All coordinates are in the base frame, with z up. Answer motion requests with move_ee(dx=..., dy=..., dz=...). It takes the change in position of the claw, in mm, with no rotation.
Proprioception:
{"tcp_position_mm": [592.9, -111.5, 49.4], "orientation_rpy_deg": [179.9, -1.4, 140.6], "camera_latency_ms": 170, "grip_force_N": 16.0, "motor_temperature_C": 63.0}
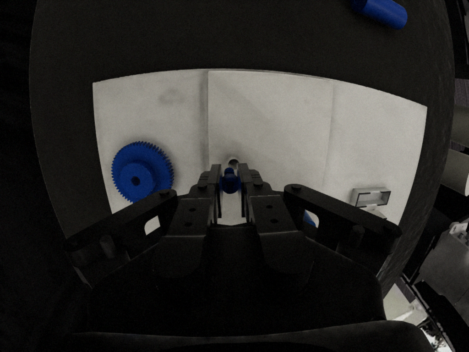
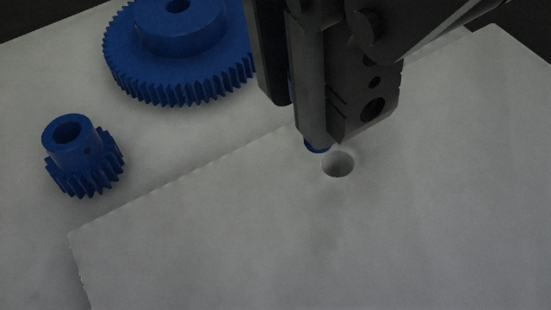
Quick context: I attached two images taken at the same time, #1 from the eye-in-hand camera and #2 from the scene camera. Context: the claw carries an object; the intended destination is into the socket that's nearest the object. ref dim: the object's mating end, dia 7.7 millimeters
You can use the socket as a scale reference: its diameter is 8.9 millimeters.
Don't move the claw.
move_ee(dx=0.0, dy=0.0, dz=0.0)
